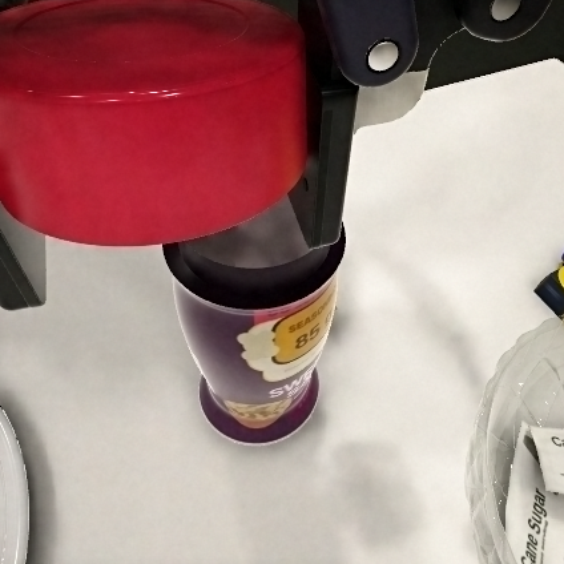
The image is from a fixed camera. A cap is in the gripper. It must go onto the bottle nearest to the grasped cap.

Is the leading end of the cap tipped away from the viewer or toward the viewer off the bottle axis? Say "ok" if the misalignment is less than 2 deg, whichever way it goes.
Toward

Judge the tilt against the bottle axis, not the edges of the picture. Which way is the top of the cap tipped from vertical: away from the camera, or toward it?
away

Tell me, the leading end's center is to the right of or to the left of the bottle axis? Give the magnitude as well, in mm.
Left, 18 mm

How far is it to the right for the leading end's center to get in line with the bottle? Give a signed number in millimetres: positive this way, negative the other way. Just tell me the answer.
18

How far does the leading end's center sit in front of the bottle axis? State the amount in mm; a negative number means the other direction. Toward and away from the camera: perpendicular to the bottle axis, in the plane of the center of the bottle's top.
25

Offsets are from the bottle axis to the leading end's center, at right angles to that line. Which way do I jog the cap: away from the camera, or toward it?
away
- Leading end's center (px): (162, 156)
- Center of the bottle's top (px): (255, 204)
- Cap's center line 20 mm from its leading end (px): (140, 39)
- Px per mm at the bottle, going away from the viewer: 2.7
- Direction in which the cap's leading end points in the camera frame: [-0.04, 0.80, 0.60]
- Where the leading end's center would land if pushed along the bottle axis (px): (187, 288)
